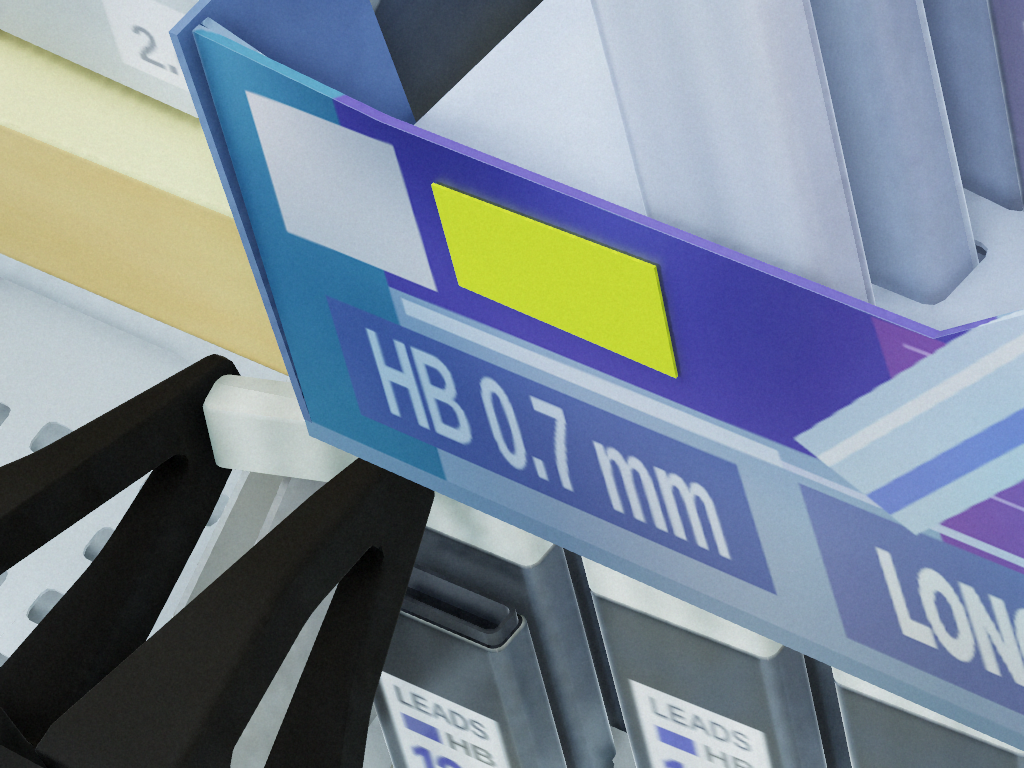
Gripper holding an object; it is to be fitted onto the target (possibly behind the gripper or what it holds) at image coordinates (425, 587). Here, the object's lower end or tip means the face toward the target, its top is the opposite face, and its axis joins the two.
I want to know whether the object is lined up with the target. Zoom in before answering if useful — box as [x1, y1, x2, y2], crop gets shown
[60, 158, 670, 768]
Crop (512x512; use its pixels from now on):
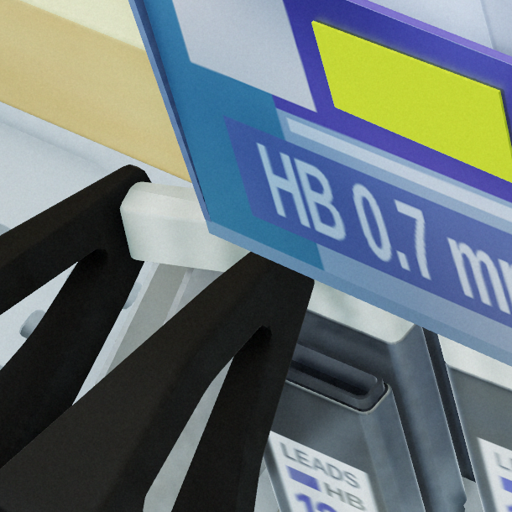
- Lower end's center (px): (220, 256)
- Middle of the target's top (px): (306, 360)
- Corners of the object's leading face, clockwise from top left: (144, 229), (314, 252), (298, 283), (127, 260)
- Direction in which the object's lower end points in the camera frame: [0.12, 0.75, 0.65]
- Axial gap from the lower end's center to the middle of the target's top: 19 mm
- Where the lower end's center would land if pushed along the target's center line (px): (243, 332)
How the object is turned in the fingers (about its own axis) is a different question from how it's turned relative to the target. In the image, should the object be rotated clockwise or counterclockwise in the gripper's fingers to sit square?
clockwise
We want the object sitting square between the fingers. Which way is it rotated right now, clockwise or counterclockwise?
Right now it's rotated counterclockwise, by 20°.
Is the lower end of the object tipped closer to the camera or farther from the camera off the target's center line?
Closer
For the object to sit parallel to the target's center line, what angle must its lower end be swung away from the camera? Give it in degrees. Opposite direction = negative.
+2
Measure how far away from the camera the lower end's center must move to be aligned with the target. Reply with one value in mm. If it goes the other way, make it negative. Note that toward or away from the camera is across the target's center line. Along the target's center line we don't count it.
-11
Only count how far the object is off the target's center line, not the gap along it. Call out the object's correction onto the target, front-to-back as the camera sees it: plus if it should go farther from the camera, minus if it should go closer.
-11 mm
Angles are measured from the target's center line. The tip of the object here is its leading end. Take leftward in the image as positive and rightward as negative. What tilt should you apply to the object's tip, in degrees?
-4°
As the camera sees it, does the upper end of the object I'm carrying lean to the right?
Yes
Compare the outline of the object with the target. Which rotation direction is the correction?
Clockwise
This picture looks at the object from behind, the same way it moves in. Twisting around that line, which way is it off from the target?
Counterclockwise.
